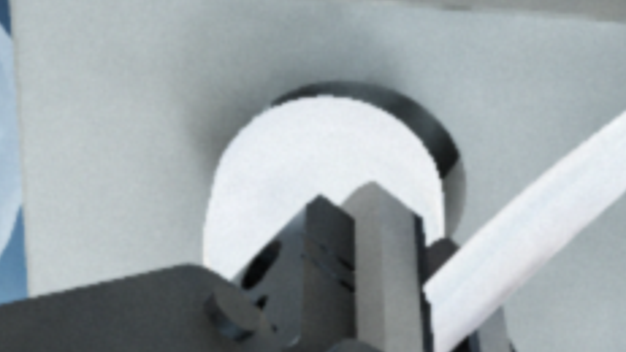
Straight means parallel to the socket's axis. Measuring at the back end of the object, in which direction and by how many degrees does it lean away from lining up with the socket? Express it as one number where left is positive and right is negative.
-2.5°
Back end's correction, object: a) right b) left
b
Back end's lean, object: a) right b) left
a
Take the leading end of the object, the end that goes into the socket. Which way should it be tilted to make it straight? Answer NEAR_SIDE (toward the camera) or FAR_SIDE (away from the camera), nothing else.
NEAR_SIDE
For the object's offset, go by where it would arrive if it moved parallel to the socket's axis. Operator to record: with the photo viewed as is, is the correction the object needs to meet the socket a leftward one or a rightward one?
Rightward
